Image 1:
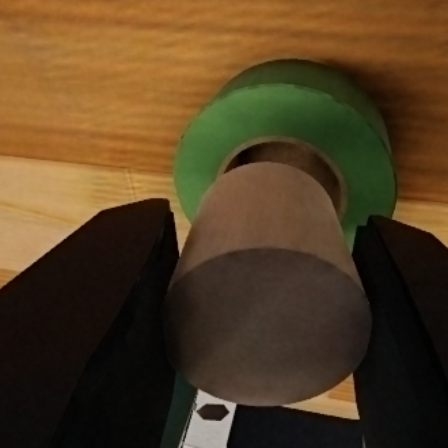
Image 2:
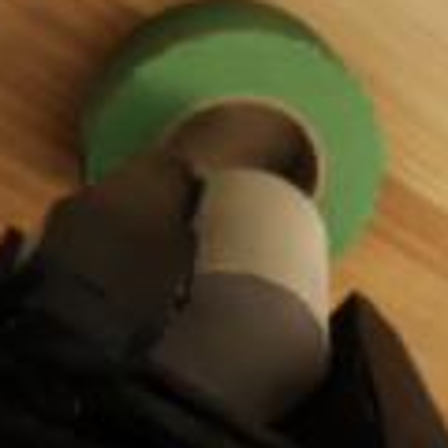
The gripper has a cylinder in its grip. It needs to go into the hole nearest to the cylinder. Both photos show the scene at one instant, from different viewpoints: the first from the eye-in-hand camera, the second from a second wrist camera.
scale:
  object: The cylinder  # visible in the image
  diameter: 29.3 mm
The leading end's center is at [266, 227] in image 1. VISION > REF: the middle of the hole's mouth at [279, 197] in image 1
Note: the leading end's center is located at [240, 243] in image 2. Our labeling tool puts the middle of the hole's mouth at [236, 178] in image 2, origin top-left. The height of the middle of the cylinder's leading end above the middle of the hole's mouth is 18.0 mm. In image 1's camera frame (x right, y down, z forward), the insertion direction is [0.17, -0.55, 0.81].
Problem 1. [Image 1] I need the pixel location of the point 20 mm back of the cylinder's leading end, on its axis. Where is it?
[266, 288]
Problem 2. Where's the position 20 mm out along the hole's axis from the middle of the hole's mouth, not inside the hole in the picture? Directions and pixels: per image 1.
[265, 248]
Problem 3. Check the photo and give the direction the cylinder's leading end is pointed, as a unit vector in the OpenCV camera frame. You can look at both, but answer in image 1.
[-0.01, -0.44, 0.90]
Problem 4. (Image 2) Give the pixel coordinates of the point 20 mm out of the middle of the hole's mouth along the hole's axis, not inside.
[255, 231]
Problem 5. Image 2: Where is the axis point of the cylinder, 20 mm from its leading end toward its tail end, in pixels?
[230, 312]
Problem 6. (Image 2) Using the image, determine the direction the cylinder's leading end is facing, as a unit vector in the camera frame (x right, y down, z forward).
[0.08, -0.44, 0.90]
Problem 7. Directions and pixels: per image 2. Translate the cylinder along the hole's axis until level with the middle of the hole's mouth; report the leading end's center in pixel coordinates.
[224, 195]
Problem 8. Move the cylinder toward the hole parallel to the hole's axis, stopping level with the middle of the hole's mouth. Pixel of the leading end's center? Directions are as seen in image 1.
[279, 183]
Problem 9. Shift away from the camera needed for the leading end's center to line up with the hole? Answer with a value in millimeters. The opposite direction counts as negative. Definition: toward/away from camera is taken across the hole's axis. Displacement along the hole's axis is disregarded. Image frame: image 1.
4.0
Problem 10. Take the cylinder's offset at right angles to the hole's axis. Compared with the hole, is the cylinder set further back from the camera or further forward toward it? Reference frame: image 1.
Further forward
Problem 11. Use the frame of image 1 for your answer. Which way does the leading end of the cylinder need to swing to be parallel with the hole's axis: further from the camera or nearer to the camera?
nearer
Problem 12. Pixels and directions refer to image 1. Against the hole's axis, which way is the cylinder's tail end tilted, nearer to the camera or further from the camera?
nearer
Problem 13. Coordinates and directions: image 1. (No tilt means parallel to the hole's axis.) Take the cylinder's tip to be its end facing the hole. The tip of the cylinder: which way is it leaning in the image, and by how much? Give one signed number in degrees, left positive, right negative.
8.2°
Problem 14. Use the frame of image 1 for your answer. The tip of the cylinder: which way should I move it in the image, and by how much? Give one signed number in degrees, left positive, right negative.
-8.2°
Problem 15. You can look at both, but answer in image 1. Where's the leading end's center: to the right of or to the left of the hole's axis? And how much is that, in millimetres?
left, 1.1 mm
